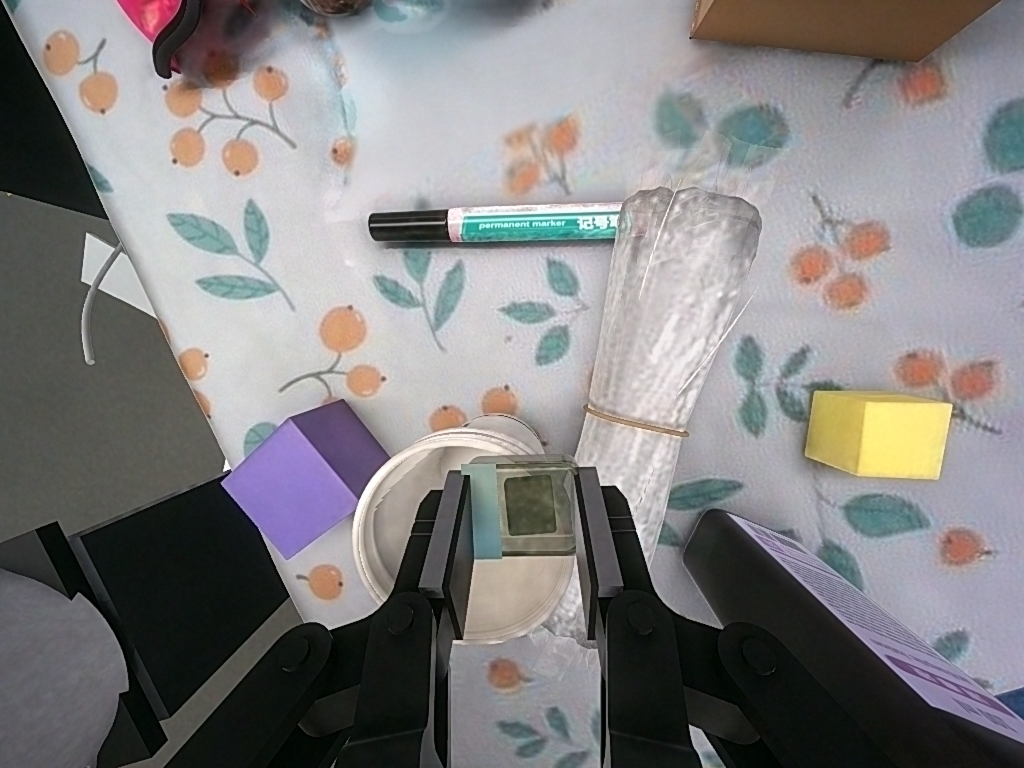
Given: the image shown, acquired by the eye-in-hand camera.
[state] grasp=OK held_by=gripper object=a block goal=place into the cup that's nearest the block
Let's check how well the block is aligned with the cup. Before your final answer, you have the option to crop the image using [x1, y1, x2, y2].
[280, 240, 800, 760]
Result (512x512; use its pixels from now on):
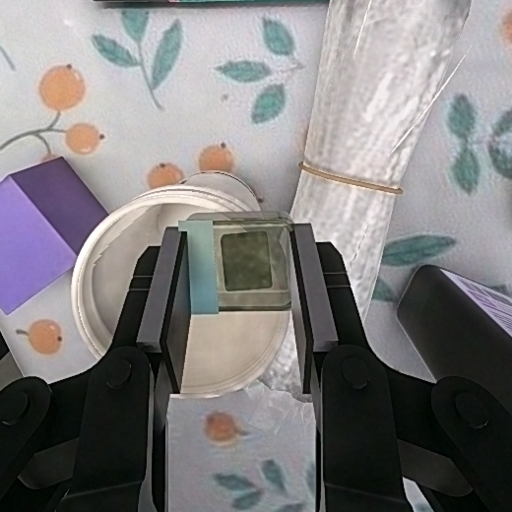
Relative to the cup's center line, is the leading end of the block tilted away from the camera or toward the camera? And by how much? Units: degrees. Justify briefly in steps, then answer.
If it were straight, the block would be seen about 23° from end-on
It's seen about 18° from end-on
Its rear end leans 23 - 18 = 5° toward the camera, so its leading end points away from the camera
So: away, 5°
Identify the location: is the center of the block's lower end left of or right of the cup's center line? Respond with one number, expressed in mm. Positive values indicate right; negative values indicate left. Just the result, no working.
15.4
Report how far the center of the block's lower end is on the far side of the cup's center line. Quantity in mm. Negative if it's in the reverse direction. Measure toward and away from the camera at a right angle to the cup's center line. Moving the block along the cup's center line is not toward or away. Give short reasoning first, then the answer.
Leading end at [240, 251], cup at [178, 302]
Gap along the axis ≈ 2.9 mm
Pushed straight in, it lands at [241, 247]
Its miss has a component of 70.3 px toward the camera
Scale that way ≈ 2.8 px/mm
Offset = 70.3 / 2.8 = 25.1 mm
So: -25.1
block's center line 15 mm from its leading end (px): [238, 268]
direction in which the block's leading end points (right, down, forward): [0.07, -0.03, 1.00]
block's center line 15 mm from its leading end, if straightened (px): [238, 272]
